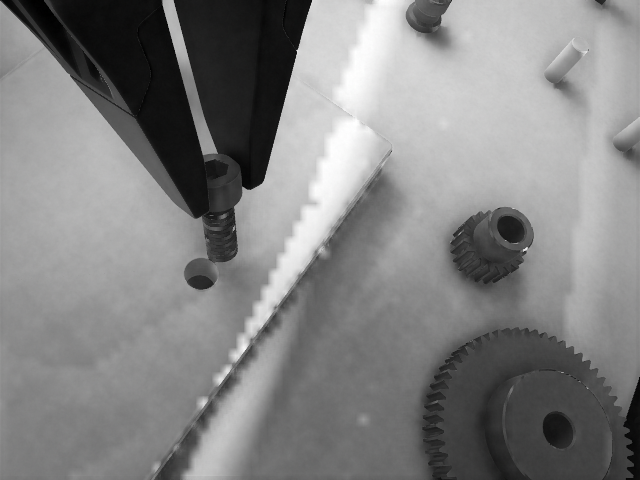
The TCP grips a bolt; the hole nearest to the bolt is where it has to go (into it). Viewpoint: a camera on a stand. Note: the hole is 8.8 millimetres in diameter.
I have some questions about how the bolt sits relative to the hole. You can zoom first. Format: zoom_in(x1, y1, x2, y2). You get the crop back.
zoom_in(130, 120, 320, 310)
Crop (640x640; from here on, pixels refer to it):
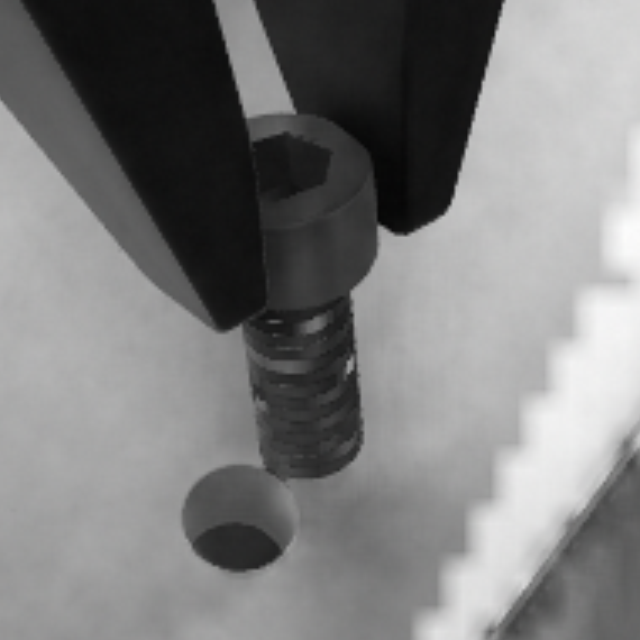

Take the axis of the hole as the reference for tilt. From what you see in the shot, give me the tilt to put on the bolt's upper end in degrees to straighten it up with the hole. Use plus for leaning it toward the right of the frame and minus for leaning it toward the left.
11°

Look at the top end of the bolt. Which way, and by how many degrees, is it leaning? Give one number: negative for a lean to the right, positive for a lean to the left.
+11°

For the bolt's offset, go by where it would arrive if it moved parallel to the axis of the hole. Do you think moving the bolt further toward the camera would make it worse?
No

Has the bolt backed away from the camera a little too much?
Yes

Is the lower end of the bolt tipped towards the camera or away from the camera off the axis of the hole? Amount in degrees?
Towards, 21°

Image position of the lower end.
[312, 444]

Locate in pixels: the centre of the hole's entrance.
[240, 517]

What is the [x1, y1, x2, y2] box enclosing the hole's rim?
[183, 466, 296, 570]

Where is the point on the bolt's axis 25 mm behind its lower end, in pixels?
[283, 201]

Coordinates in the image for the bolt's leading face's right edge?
[364, 445]

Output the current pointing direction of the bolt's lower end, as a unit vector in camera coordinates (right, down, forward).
[-0.04, 0.70, 0.71]

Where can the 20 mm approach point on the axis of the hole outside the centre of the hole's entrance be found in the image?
[251, 424]

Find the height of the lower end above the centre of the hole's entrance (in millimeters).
6.3 mm

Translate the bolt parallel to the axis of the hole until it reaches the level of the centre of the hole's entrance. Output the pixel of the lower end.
[306, 473]
